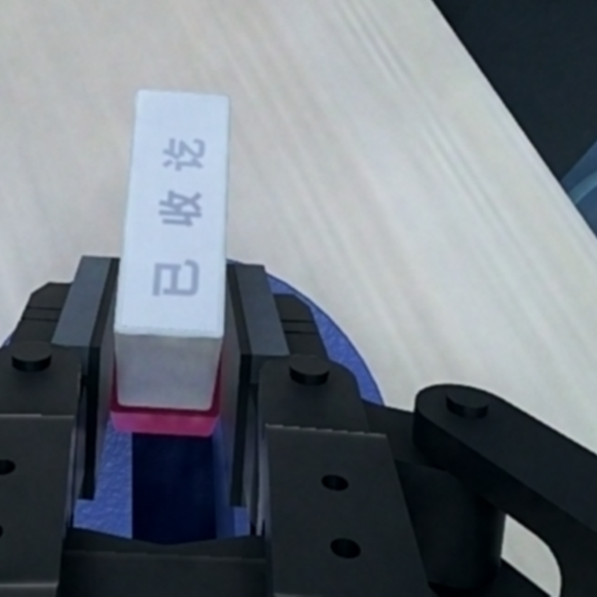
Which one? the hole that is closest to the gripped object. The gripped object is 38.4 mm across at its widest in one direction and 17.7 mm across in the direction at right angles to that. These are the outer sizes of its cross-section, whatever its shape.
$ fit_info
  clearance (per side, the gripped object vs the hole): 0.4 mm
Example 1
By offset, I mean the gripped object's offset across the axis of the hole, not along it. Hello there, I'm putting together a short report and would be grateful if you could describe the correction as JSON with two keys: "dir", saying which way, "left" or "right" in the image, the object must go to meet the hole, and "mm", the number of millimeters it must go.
{"dir": "right", "mm": 3}
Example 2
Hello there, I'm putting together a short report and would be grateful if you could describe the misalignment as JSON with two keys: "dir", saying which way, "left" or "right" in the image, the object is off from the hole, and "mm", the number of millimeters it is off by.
{"dir": "left", "mm": 3}
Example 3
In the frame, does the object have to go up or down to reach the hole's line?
It has to go down in the frame.
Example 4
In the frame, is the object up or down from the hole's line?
It's up from the line in the frame.
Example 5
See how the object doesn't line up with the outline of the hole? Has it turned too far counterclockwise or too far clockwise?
clockwise
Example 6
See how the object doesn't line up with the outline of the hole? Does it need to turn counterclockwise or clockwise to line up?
counterclockwise
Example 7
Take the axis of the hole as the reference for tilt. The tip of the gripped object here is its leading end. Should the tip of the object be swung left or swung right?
It should be swung left.
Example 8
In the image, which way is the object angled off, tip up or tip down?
Tip up
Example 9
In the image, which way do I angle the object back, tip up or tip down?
Tip down
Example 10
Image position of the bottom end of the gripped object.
(169, 326)
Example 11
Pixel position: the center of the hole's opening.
(181, 461)
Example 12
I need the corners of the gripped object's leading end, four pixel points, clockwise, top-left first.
(131, 226), (219, 232), (211, 436), (113, 431)
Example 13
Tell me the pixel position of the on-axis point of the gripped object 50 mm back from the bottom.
(174, 242)
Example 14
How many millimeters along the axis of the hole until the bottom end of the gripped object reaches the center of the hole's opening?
Unclear when looking along the axis: roughly 2 to 22 mm. A side view would settle it.
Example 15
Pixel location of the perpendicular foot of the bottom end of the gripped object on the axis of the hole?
(185, 449)
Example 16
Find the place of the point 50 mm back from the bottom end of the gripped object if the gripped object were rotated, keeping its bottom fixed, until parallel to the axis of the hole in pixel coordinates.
(186, 217)
